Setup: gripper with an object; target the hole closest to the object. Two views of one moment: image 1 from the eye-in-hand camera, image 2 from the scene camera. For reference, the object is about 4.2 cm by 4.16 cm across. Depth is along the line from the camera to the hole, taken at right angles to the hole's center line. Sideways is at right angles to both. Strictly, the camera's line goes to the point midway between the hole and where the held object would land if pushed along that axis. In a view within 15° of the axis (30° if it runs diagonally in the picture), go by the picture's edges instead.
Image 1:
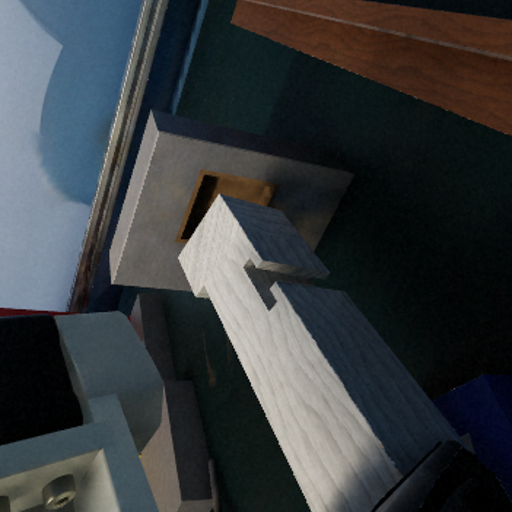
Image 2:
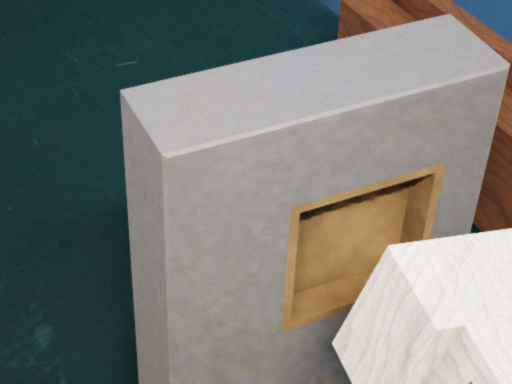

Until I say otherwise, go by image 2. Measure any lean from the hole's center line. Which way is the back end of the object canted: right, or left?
It's canted left.
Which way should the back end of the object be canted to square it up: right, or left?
It should be canted right.
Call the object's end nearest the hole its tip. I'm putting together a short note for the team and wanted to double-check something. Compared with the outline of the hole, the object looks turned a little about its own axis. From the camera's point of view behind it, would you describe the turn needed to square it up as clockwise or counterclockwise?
Counterclockwise
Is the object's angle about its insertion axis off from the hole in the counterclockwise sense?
No.
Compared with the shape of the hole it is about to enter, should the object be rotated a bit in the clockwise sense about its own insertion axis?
No
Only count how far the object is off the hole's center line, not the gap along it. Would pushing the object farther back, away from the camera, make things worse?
No
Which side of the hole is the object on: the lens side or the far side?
the lens side
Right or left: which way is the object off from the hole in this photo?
It's off to the right.
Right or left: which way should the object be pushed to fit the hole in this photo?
It should be pushed to the left.
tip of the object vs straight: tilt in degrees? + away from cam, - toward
-6°
